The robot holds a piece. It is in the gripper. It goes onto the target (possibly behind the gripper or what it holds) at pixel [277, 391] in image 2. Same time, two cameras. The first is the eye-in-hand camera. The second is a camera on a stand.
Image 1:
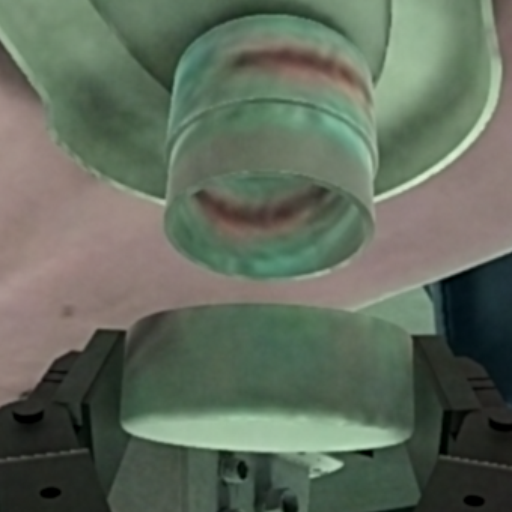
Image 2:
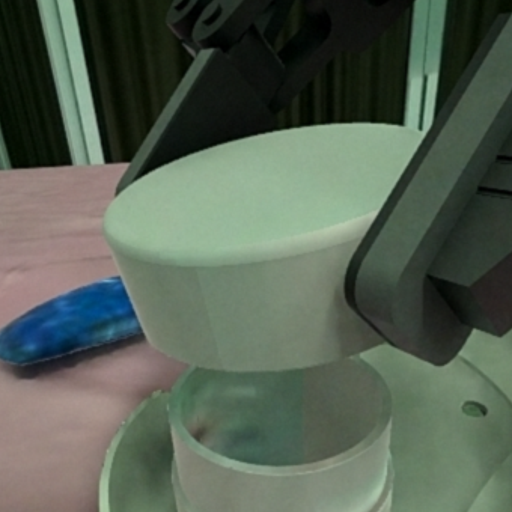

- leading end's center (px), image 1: (269, 342)
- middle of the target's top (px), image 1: (268, 233)
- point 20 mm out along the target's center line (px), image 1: (266, 318)
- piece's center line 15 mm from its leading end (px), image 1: (267, 417)
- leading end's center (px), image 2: (282, 274)
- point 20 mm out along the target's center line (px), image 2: (273, 305)
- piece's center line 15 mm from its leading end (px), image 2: (269, 196)
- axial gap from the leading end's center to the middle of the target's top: 25.9 mm
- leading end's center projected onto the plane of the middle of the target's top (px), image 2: (286, 389)
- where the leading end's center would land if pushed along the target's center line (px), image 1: (272, 229)
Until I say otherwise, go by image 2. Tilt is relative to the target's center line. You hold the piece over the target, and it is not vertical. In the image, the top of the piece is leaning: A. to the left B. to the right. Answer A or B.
A
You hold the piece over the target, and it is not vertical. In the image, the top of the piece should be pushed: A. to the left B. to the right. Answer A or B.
B
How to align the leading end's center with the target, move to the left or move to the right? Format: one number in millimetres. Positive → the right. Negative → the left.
-1.9
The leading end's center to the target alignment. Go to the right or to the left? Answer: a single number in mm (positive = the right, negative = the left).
-1.9
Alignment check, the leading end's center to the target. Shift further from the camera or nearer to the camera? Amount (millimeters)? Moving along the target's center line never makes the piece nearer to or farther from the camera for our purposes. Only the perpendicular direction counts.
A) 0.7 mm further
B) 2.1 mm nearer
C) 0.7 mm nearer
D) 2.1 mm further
C
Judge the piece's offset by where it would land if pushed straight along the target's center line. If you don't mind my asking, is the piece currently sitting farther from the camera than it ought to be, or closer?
farther
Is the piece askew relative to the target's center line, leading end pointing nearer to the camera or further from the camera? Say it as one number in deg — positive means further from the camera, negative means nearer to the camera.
+6
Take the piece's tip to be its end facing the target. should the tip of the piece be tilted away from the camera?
no
